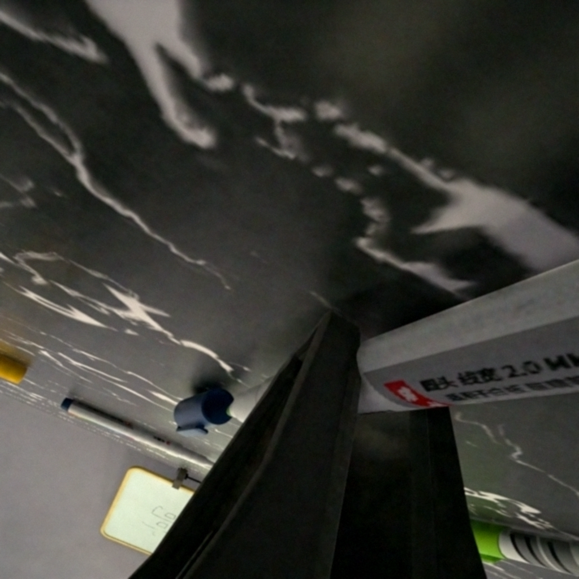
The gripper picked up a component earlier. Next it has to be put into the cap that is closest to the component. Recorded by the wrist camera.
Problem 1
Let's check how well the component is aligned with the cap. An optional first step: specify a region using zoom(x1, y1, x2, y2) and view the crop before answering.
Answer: zoom(170, 390, 270, 490)
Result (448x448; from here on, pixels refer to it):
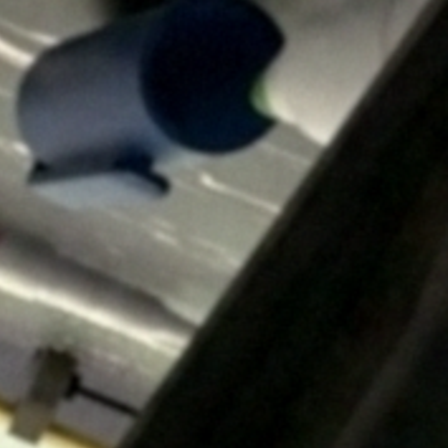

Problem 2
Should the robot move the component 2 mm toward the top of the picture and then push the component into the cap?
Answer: Yes. It's already straight, so go ahead.
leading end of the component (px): (261, 95)
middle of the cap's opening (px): (217, 73)
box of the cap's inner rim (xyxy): [149, 3, 283, 144]
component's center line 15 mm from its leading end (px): (338, 77)
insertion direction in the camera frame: [-0.40, 0.28, 0.87]
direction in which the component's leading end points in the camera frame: [-0.39, 0.29, 0.87]
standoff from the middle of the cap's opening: 14 mm
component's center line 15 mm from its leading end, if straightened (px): (341, 78)
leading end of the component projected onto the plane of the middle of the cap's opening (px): (199, 109)
